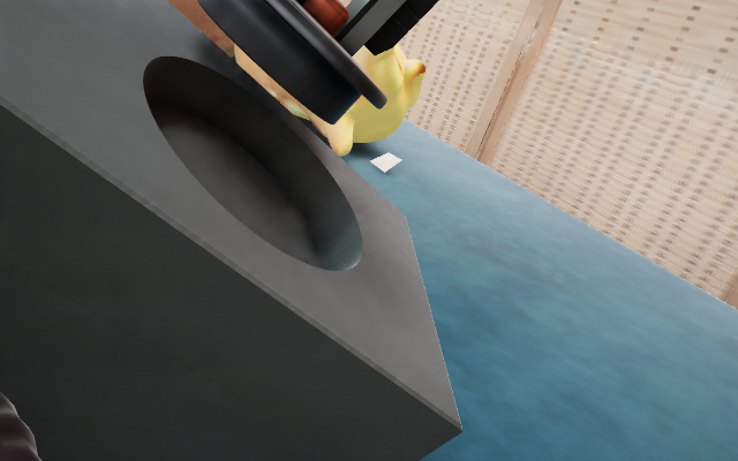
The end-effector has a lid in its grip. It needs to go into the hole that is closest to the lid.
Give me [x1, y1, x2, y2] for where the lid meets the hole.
[50, 0, 450, 400]
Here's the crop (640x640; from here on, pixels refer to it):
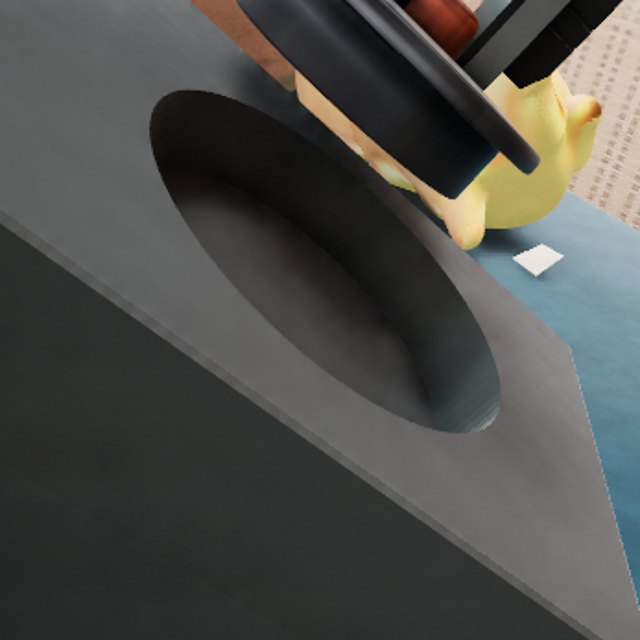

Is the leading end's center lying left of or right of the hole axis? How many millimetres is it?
16.3 mm left

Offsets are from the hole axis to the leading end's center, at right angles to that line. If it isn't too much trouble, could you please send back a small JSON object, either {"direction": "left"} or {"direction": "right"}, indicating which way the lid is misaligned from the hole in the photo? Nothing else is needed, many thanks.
{"direction": "left"}

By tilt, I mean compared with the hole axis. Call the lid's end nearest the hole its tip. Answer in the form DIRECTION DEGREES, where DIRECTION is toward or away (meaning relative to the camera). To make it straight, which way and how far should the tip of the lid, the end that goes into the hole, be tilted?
away 9

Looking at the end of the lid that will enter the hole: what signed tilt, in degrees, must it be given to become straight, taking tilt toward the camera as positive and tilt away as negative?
-9°

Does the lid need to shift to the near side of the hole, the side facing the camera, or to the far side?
near

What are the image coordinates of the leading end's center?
(351, 102)

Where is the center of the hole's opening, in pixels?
(347, 257)

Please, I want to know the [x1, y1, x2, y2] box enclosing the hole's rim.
[150, 89, 500, 433]

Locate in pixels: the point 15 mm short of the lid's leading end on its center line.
(408, 36)

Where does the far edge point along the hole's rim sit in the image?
(384, 203)

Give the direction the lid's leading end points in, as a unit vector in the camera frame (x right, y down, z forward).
[-0.69, 0.70, 0.18]

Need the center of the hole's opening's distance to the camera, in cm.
13.6 cm

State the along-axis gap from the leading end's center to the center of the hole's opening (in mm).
9.5

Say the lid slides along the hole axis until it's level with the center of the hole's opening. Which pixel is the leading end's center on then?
(315, 140)
